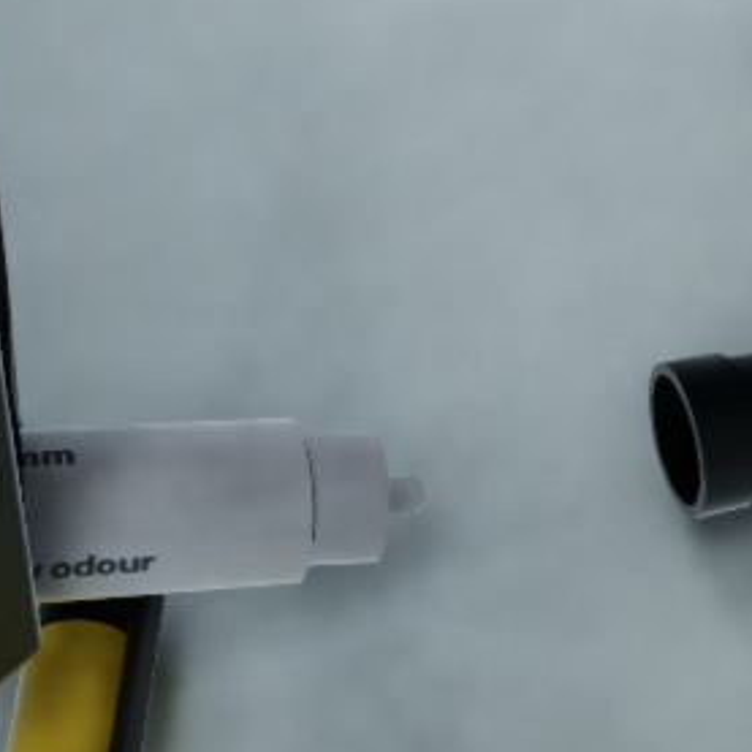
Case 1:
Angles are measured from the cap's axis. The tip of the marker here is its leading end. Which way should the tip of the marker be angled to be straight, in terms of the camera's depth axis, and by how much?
Toward the camera, 11°
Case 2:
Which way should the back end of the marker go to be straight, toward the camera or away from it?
Away from the camera, by 11°.
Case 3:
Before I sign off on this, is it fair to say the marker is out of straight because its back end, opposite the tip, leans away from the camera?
No
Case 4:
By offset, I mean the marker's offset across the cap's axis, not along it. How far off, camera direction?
3 mm too close to the camera.
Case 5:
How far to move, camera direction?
3 mm away from the camera.
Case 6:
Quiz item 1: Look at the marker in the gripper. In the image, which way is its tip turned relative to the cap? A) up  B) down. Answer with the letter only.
B
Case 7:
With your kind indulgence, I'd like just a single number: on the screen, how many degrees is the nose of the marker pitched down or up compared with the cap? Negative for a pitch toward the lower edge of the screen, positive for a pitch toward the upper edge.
-9°
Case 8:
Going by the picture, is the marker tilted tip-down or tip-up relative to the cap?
tip-down
